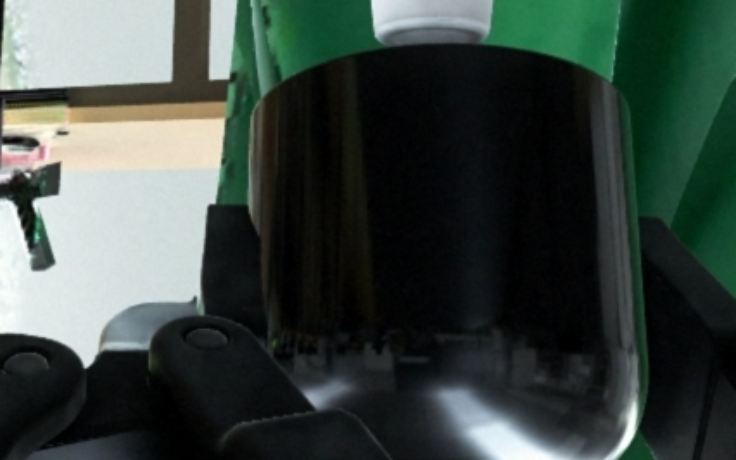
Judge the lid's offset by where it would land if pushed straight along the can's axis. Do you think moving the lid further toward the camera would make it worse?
No
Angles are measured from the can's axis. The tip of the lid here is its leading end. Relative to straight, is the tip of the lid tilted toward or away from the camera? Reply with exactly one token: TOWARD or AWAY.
AWAY
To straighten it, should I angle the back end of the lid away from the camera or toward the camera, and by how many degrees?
Away from the camera, 15 degrees
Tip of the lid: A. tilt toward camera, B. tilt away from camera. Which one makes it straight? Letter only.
A
